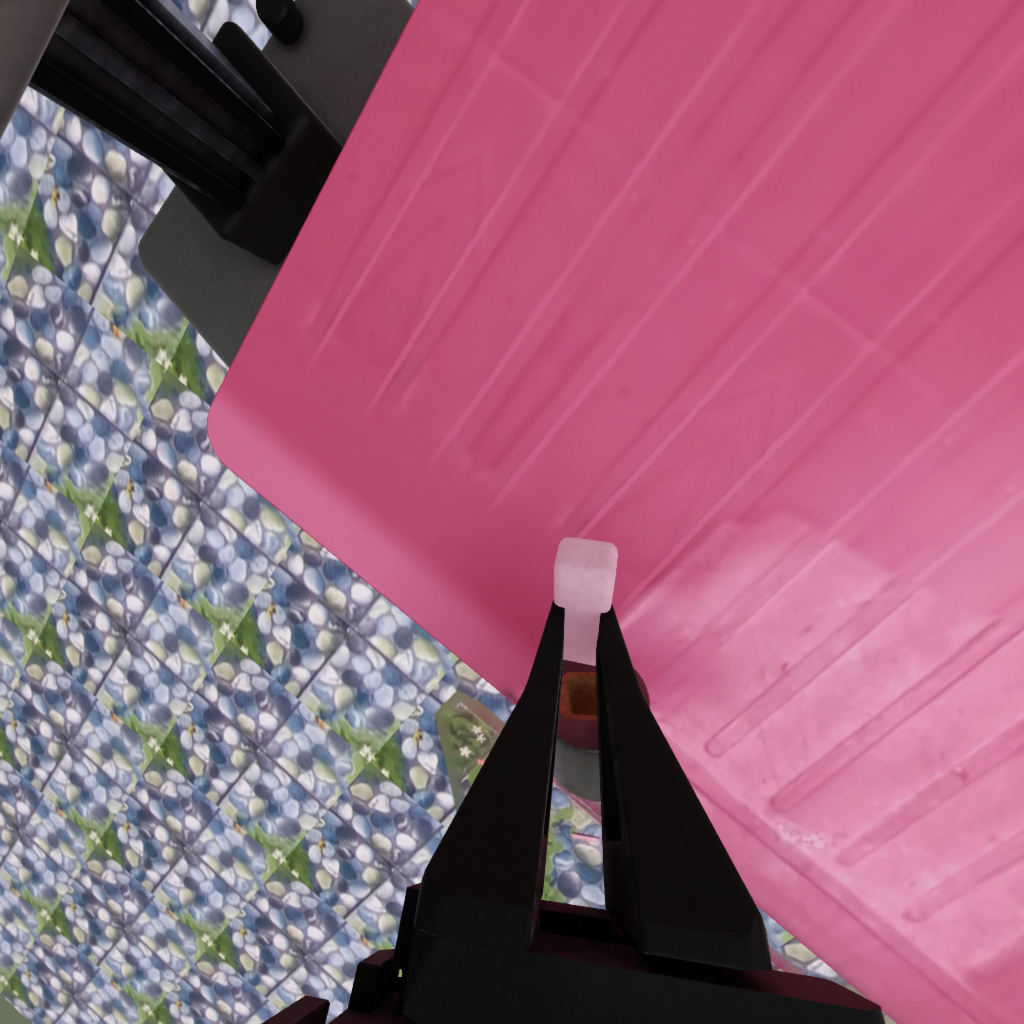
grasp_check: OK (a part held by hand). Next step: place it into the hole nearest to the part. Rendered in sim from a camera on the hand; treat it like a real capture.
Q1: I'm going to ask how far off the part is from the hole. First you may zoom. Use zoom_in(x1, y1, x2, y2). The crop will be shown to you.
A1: zoom_in(360, 430, 700, 770)
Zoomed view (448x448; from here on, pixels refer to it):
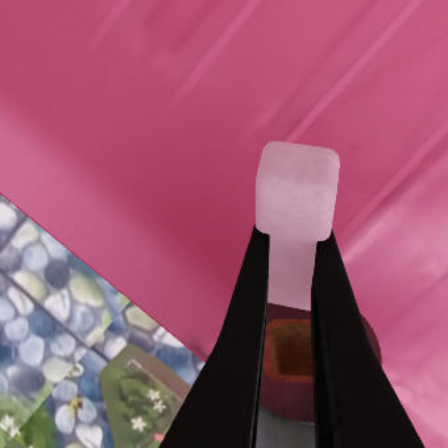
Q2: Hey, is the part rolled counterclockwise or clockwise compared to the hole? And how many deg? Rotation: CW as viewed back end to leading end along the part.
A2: 6.9° clockwise
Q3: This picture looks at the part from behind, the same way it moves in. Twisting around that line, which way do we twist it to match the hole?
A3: Counterclockwise.
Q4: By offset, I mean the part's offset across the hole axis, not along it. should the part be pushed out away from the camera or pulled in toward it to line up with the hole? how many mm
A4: pulled in toward the camera, 5 mm
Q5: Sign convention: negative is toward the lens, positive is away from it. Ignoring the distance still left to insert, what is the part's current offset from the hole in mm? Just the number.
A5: 5
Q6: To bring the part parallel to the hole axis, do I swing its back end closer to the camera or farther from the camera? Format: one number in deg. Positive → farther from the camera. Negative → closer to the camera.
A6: 8.7
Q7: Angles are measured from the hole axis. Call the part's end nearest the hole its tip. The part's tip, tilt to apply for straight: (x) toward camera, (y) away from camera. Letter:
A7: x
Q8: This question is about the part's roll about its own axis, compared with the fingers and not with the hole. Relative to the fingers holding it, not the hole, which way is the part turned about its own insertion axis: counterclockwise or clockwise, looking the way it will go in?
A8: Clockwise
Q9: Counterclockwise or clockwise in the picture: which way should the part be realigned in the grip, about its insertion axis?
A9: counterclockwise
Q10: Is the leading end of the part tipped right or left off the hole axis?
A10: Left
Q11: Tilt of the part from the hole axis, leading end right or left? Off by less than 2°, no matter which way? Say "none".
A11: Left
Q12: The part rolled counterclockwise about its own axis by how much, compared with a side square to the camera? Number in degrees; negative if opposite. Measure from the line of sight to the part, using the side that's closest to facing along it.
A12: -3.9
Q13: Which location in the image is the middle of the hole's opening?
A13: (305, 349)
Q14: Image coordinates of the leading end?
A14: (289, 286)
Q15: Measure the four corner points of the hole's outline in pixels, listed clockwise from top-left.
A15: (273, 323), (338, 326), (341, 377), (270, 374)
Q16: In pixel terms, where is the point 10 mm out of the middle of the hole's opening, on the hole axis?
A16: (303, 327)
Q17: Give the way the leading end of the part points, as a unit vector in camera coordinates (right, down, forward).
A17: [0.06, 0.74, 0.67]
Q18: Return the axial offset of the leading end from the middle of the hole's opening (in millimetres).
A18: 21
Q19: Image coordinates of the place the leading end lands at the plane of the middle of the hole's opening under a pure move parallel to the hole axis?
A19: (293, 335)
